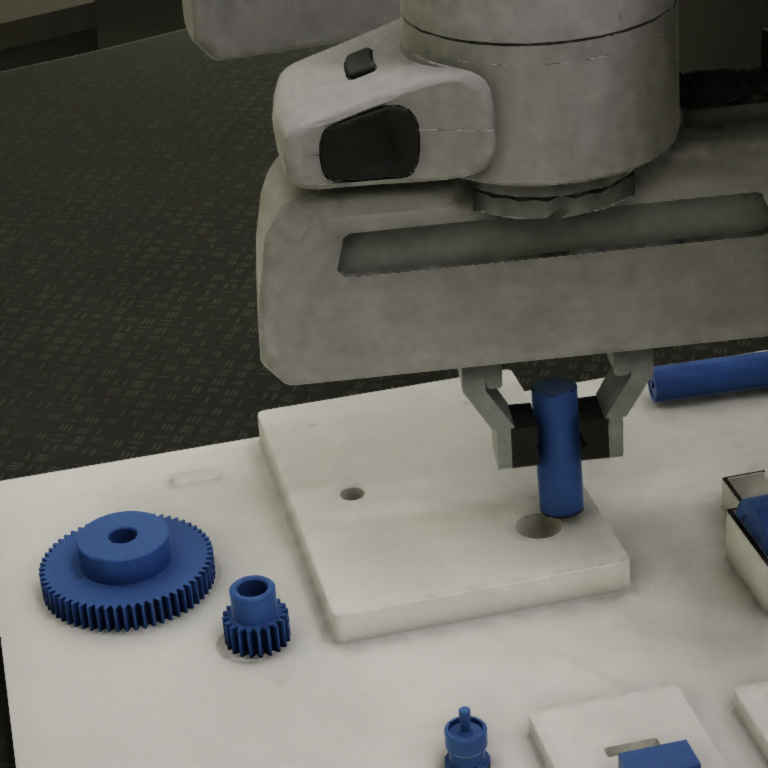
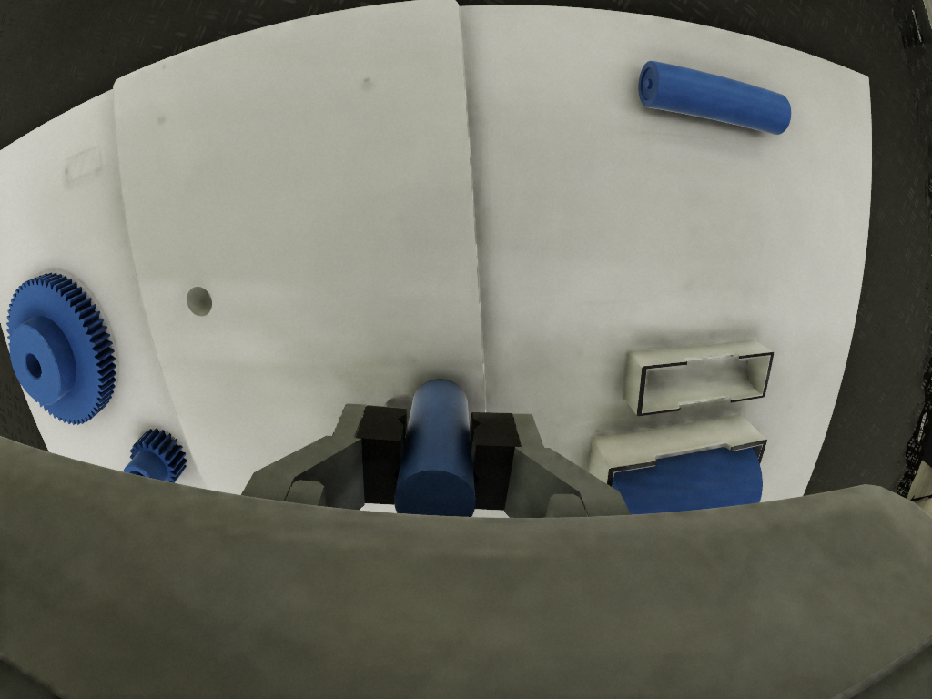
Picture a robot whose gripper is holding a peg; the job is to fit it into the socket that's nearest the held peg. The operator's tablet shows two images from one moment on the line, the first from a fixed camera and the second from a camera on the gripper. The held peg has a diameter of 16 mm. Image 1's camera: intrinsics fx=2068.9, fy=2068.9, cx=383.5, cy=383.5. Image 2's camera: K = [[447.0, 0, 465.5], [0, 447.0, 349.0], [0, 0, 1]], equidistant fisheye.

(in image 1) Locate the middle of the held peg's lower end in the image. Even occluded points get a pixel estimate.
(562, 508)

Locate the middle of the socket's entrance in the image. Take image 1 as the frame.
(538, 525)

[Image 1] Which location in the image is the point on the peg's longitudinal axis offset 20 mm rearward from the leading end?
(558, 459)

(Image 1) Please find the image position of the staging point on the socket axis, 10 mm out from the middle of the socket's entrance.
(537, 501)

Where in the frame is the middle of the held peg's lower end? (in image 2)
(440, 403)

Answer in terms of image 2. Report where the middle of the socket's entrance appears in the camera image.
(407, 419)

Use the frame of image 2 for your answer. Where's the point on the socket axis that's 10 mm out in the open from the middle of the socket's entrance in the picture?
(405, 437)

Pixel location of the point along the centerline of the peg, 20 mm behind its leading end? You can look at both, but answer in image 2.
(438, 436)

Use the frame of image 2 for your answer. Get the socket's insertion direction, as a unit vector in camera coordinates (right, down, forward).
[-0.05, -0.37, 0.93]

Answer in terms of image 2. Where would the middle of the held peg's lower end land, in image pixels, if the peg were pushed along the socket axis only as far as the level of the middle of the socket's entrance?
(440, 401)

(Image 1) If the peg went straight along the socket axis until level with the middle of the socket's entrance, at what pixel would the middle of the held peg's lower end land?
(562, 512)

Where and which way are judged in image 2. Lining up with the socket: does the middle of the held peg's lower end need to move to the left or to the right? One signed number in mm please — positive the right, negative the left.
-9.3

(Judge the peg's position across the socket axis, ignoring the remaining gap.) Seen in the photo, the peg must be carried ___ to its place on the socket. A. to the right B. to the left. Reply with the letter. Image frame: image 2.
B

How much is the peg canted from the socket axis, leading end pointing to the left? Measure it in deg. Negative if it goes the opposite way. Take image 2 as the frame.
-1

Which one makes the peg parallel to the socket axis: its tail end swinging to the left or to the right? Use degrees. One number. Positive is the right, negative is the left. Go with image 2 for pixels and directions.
1

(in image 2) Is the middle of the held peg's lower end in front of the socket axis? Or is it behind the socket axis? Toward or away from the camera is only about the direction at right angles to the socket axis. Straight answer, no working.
In front

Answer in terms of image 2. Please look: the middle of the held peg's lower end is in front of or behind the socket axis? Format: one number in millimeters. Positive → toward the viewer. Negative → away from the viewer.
7.3

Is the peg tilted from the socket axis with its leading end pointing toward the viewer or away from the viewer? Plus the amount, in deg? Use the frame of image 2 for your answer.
Away, 4 deg

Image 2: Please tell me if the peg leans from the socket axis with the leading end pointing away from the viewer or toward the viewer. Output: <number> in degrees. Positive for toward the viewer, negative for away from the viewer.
-4
